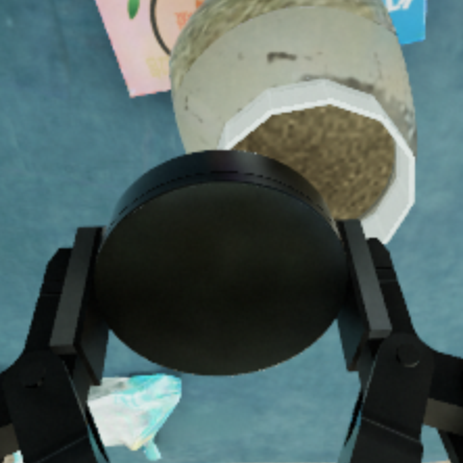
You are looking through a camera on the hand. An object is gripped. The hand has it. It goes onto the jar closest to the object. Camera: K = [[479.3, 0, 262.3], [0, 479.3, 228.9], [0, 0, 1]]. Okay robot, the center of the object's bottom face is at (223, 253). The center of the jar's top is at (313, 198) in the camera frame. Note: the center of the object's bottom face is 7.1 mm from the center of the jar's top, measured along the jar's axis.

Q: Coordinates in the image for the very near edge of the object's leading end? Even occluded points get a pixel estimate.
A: (207, 149)

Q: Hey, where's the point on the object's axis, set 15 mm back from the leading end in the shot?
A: (224, 288)

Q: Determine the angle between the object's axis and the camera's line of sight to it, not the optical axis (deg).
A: 37 degrees

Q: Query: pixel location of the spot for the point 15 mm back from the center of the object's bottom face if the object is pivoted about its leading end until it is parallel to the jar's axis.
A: (221, 291)

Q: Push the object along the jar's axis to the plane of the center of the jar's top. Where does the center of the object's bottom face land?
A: (223, 238)

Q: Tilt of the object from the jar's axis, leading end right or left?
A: Left

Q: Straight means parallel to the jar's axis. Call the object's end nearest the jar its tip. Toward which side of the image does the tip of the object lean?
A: Left

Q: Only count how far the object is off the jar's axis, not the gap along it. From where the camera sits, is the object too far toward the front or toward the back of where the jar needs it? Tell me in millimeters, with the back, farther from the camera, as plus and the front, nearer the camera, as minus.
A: +12 mm

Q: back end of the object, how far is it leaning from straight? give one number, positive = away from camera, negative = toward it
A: -4°

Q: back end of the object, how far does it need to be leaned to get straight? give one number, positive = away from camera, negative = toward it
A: +4°
